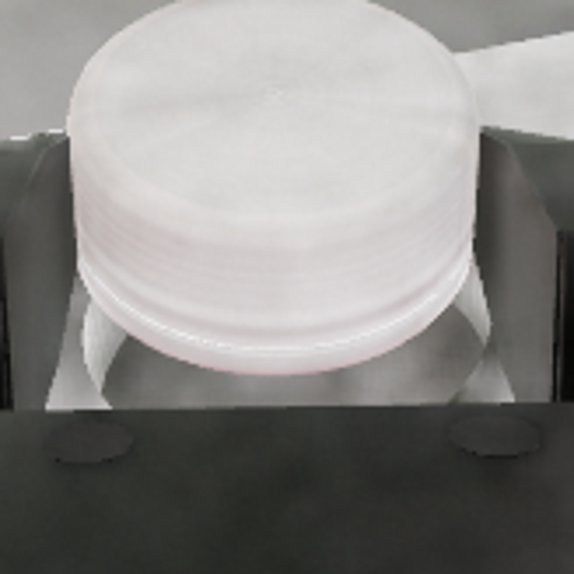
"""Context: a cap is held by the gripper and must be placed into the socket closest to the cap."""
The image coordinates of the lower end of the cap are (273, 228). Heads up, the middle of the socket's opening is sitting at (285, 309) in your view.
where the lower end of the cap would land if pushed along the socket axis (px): (279, 273)
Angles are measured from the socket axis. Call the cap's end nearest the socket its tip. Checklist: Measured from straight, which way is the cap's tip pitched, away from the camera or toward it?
The tip is pitched 4.1° away from the camera.
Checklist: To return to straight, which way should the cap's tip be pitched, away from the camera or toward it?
The tip should be pitched 4.1° toward the camera.
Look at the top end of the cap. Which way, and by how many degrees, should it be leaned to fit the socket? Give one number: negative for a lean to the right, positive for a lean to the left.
+5.2°
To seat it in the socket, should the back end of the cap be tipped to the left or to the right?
left
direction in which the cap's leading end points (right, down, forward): [0.00, 0.78, 0.62]
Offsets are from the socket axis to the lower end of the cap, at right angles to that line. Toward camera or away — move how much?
5.9 mm toward the camera.
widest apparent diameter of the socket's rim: 410 px
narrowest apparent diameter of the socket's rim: 280 px
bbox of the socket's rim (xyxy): [84, 183, 490, 466]
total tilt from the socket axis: 6.6°
